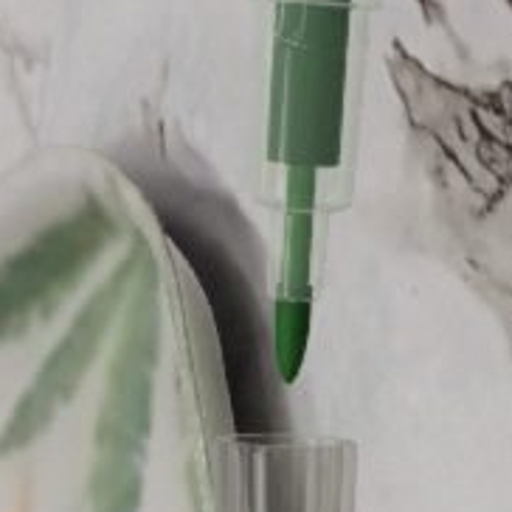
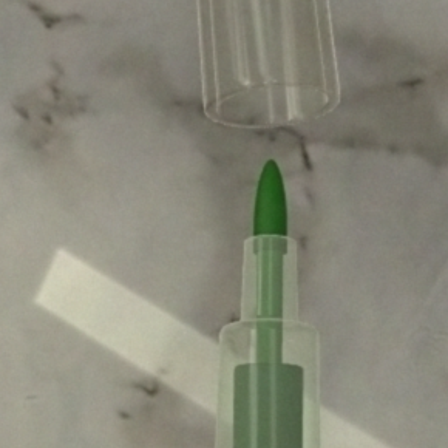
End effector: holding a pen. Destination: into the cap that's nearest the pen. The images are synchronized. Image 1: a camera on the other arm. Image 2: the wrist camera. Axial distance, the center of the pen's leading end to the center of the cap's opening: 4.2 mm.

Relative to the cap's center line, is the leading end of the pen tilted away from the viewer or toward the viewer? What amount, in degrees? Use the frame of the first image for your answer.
6° away
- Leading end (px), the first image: (288, 384)
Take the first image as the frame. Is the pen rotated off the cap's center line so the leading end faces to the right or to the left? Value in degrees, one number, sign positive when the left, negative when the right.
+2
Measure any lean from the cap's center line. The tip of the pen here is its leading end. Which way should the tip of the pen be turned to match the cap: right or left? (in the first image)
Right
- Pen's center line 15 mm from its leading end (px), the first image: (301, 176)
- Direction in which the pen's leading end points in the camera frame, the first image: [-0.09, 0.97, 0.23]
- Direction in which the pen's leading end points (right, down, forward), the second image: [0.01, -0.99, 0.15]
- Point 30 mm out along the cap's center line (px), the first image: (297, 22)
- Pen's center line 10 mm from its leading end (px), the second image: (269, 288)
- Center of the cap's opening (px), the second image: (272, 106)
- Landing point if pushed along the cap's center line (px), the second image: (266, 106)
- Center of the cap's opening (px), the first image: (286, 440)
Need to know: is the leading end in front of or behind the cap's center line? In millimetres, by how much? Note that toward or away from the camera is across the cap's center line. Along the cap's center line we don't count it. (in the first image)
0.5 mm in front
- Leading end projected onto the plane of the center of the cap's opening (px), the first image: (286, 441)
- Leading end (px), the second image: (271, 159)
